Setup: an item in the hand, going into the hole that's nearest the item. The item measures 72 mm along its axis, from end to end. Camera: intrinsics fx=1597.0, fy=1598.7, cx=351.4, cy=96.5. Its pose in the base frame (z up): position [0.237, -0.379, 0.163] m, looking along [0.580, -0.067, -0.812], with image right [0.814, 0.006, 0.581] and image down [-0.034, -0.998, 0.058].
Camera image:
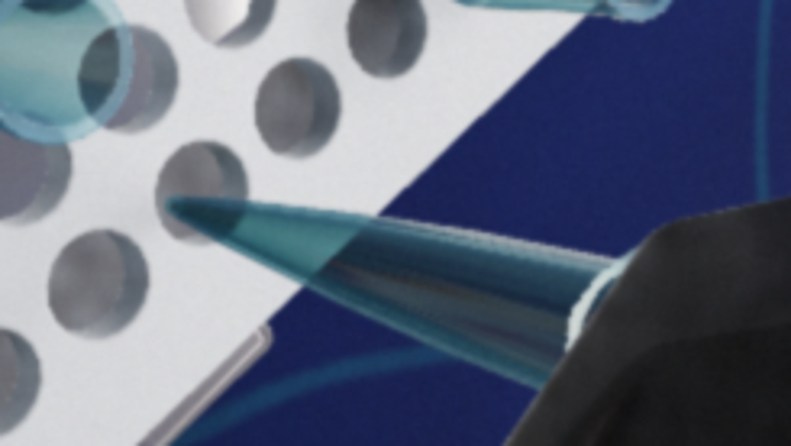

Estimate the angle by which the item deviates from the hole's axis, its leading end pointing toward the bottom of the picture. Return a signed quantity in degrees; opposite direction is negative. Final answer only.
-2

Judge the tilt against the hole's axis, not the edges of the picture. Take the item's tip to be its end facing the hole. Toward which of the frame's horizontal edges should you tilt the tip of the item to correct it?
Toward the bottom edge

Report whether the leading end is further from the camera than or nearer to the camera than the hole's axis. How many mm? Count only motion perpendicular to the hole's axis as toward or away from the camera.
2.3 mm nearer

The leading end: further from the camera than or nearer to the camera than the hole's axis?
Nearer

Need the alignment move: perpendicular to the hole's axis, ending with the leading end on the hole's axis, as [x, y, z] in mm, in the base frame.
[2.5, 0.7, 0.0]

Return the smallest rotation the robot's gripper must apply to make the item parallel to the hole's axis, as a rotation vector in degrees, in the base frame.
[0, 5, 0]

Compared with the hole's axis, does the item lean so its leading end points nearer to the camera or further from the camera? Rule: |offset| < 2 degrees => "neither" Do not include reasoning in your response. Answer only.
Further

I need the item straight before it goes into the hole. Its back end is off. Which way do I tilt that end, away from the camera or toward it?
Away from the camera.

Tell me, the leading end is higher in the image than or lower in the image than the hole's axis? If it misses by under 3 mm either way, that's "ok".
ok

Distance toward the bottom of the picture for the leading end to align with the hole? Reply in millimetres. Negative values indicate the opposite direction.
-1.3

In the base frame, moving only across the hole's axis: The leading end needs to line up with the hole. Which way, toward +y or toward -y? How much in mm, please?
0.7 mm +y

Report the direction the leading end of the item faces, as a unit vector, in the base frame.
[0.09, 0.00, -1.00]
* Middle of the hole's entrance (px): (202, 193)
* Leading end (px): (174, 205)
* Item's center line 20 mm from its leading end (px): (304, 244)
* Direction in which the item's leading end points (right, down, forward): [-0.50, -0.06, 0.86]
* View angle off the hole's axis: 31 degrees
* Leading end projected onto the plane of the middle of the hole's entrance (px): (172, 205)
